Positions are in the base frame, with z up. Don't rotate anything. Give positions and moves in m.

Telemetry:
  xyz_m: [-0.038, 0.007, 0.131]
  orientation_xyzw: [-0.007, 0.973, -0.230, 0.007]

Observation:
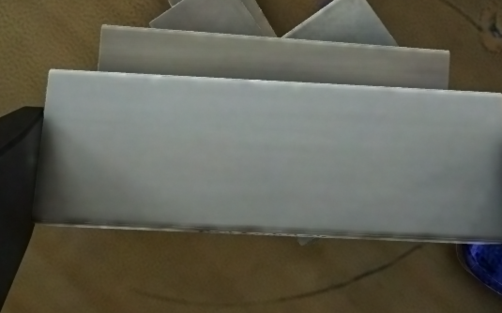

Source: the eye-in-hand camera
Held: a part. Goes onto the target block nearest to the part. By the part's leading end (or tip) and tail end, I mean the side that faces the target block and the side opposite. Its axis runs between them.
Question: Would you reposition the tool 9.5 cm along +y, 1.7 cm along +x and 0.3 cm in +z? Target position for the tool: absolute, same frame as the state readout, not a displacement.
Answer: [-0.021, 0.102, 0.134]
